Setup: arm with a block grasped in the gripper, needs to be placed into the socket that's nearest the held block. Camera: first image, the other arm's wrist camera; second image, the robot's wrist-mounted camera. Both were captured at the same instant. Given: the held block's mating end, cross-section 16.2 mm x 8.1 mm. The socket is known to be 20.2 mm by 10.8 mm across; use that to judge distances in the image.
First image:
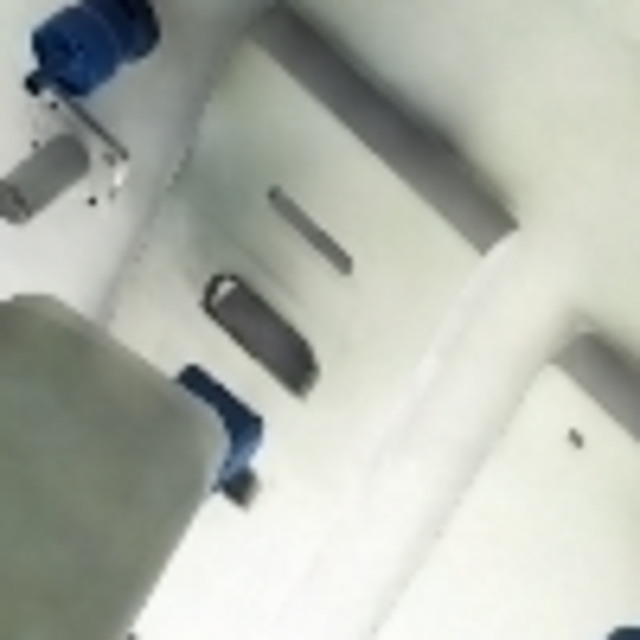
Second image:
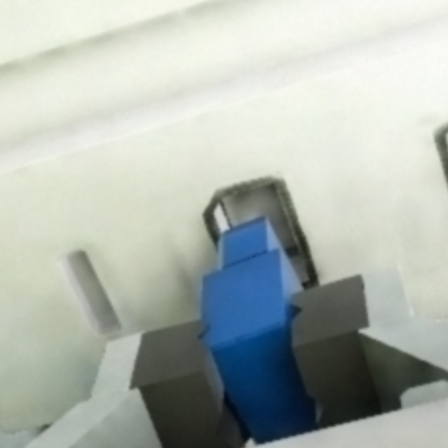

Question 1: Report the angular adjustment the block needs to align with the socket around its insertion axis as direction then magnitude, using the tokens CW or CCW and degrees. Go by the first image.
CW 6

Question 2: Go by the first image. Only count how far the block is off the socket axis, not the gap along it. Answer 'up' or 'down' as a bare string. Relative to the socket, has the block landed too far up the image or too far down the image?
down

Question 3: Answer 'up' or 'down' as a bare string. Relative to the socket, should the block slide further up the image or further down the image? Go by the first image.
up

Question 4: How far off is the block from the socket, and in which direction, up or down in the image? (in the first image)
5 mm down
